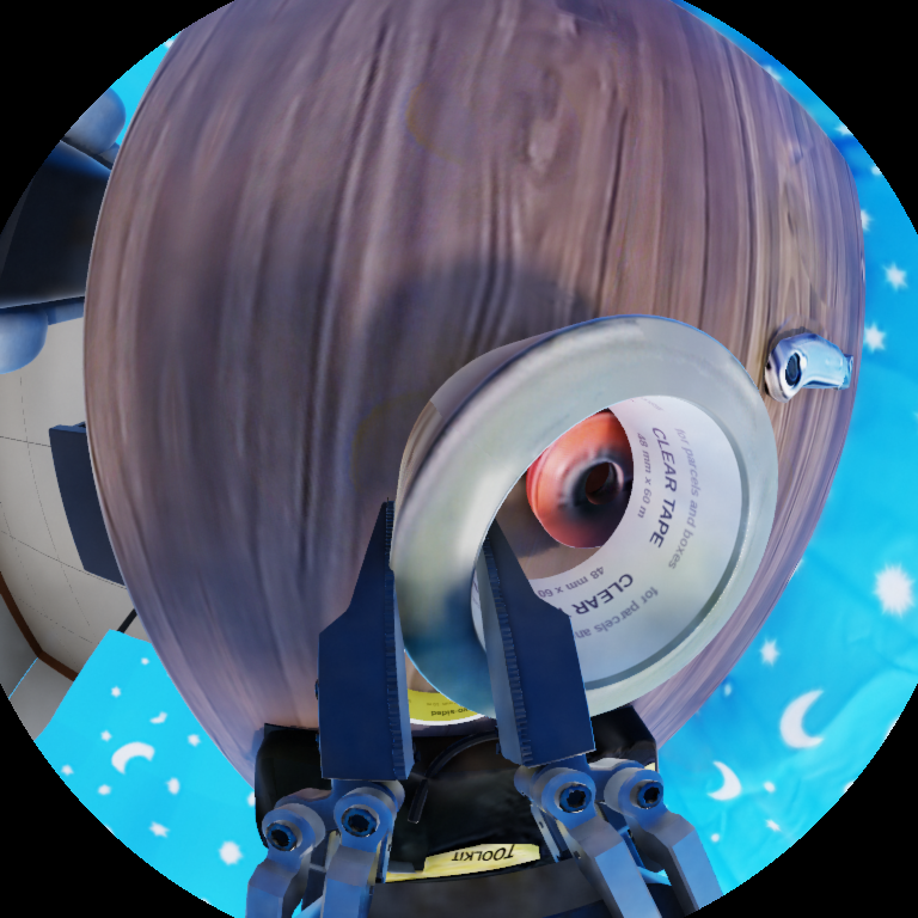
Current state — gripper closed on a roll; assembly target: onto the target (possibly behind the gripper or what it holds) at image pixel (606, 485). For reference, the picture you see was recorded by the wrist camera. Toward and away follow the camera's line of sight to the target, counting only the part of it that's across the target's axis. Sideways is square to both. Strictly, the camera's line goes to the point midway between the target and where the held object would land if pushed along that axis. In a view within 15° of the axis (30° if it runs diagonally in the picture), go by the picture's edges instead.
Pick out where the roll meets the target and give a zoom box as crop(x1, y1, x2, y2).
crop(260, 280, 710, 730)
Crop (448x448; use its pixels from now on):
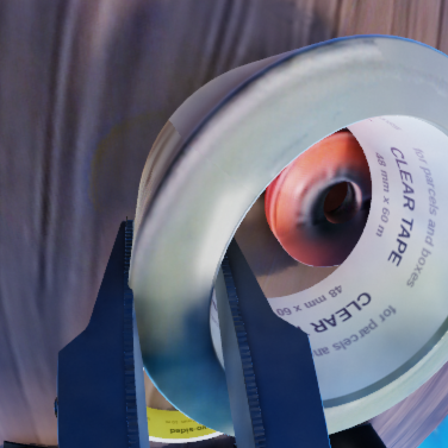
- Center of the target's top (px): (345, 204)
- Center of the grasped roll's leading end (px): (286, 209)
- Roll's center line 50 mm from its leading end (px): (351, 265)
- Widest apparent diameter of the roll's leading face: 281 px
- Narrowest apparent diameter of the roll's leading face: 250 px
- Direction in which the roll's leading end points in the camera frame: [-0.13, -0.23, 0.97]
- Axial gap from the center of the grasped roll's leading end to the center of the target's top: 9 mm
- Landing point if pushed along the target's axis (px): (279, 200)
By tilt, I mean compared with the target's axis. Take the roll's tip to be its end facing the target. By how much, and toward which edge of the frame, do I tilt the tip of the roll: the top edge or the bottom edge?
4° toward the top edge
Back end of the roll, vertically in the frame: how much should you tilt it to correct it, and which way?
4°, down
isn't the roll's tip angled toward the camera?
no
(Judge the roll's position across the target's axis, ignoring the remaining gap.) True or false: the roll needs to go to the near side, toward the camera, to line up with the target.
False
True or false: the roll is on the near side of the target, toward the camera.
True
